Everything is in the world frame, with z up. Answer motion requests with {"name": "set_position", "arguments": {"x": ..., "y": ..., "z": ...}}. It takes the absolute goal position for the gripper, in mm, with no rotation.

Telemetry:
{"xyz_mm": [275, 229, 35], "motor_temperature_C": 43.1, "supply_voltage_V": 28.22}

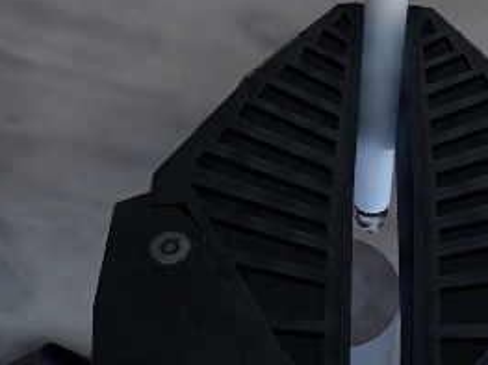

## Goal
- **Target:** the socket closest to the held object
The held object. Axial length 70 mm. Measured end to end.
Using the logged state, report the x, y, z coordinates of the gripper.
[275, 229, 35]

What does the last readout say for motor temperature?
43.1 C
